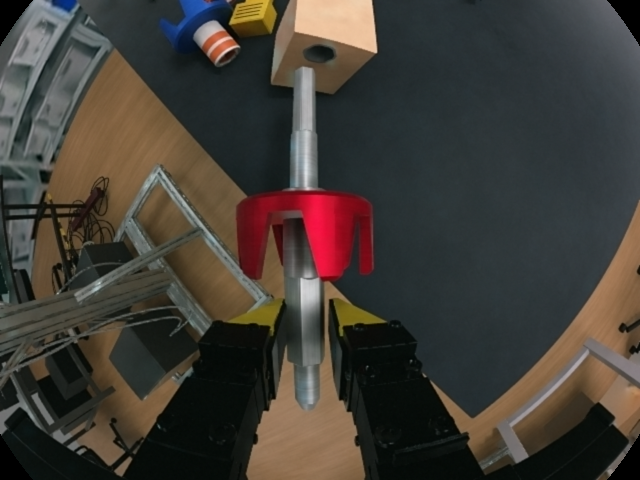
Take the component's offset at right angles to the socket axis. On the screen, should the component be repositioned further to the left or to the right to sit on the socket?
It should be repositioned further to the right.
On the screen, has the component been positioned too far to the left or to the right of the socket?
It has been positioned too far to the left.
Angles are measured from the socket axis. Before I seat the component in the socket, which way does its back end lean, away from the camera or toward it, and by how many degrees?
Toward the camera, by 6.1 degrees.
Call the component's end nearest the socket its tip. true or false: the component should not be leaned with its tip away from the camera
true
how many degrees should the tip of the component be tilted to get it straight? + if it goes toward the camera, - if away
+6.1°
